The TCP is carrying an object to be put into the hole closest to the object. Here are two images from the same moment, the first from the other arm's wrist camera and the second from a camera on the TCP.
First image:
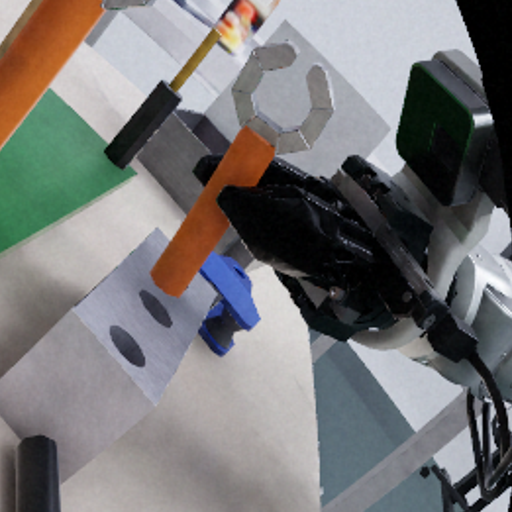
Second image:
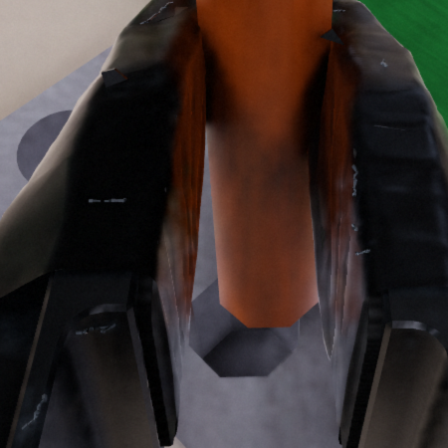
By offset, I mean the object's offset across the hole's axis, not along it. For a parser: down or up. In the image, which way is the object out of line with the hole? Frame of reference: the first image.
up
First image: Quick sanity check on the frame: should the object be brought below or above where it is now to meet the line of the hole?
Below
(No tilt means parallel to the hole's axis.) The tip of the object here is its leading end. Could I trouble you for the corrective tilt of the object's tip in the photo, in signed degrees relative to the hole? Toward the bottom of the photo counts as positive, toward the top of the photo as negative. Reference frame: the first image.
-8.6°
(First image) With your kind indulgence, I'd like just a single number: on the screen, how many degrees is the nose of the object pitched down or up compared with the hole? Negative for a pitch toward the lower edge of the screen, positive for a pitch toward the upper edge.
-8.6°
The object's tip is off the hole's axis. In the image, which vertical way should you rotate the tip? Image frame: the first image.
Up
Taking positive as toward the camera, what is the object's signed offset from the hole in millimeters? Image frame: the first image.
-1.4 mm
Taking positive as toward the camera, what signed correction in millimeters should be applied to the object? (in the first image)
+1.4 mm
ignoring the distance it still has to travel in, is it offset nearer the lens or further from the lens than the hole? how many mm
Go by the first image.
further from the lens, 1.4 mm
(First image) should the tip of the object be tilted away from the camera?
no
